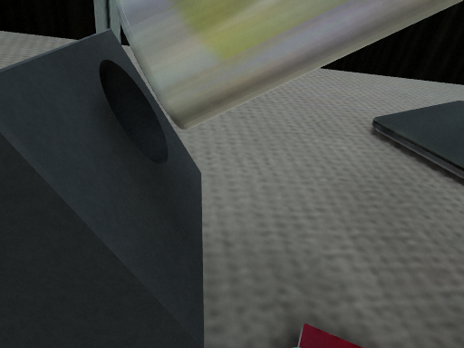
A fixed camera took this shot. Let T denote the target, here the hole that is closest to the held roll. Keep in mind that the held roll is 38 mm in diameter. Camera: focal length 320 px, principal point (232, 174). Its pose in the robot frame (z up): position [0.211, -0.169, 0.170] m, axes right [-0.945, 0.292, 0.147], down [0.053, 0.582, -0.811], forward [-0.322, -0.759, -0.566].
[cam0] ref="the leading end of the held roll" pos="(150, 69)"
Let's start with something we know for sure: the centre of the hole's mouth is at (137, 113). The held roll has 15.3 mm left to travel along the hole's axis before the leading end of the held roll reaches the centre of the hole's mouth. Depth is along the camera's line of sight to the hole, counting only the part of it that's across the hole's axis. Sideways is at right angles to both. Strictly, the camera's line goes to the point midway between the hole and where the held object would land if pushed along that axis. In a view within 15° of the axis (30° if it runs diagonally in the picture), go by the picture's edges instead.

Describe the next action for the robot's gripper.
Tilt the held roll's tail end 2.5° up in the image and 5.9° towards the camera, pivoting on its leading end. Move the held roll 9.4 mm down in the image and 17.9 mm away from the camera. Then push it straight in.

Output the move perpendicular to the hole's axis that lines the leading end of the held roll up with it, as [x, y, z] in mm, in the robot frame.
[-9.9, -13.1, -11.8]

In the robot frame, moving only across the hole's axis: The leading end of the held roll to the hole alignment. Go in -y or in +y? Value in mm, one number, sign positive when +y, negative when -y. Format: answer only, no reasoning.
-13.1
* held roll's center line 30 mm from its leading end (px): (249, 22)
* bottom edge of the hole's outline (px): (166, 161)
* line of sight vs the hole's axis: 72.1°
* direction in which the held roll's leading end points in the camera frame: [-0.91, 0.42, 0.03]
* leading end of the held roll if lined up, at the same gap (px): (176, 92)
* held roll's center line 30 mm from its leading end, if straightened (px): (249, 16)
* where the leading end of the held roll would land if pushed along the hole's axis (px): (103, 95)
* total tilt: 6.4°
